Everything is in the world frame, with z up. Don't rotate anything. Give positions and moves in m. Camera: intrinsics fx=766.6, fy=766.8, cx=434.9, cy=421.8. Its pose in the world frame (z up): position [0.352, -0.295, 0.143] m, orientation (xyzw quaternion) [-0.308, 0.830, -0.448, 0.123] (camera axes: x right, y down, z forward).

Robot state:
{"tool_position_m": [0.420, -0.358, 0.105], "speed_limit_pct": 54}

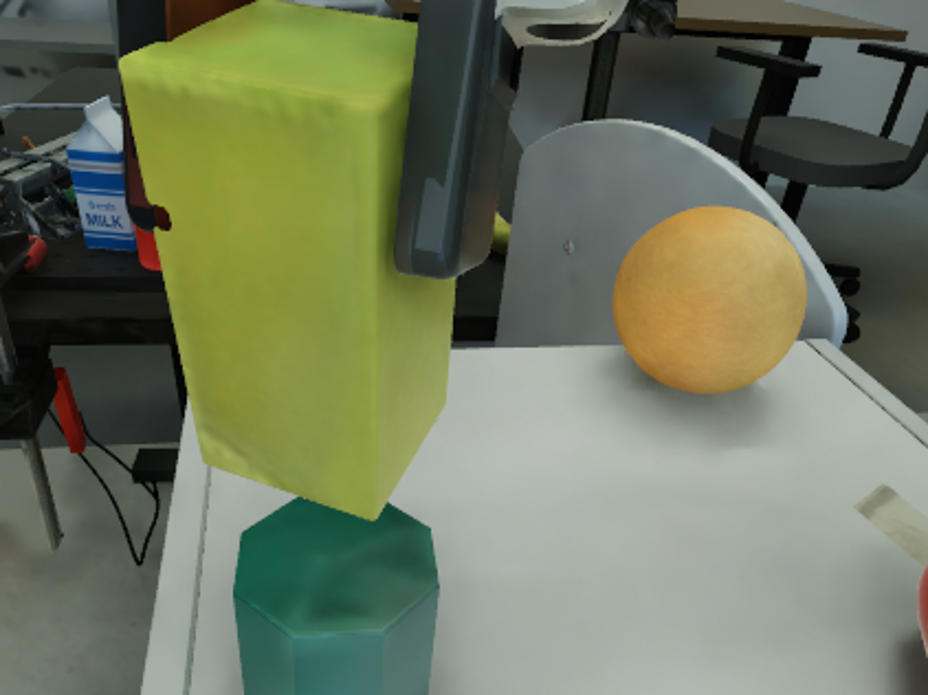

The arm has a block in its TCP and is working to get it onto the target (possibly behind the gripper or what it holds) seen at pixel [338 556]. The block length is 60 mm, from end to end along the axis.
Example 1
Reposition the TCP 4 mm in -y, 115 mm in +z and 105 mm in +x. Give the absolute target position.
[0.525, -0.362, 0.220]
